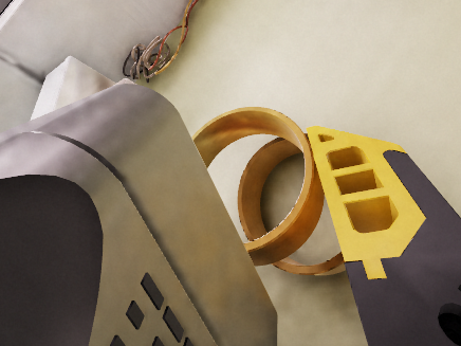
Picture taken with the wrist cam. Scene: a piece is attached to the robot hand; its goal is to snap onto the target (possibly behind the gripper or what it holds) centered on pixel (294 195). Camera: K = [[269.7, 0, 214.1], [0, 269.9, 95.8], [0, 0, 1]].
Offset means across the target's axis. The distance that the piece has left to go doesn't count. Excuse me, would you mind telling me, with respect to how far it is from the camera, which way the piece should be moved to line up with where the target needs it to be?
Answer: Nearer the camera
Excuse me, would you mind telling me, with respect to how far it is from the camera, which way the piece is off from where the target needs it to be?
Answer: Too far from the camera
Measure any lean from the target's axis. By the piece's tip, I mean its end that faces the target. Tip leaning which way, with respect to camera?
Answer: Away from the camera.
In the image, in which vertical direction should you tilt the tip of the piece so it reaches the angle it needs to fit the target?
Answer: Up
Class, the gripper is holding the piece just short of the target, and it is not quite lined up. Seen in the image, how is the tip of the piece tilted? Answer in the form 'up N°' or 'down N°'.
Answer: down 11°
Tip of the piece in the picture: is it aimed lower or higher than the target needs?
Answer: lower
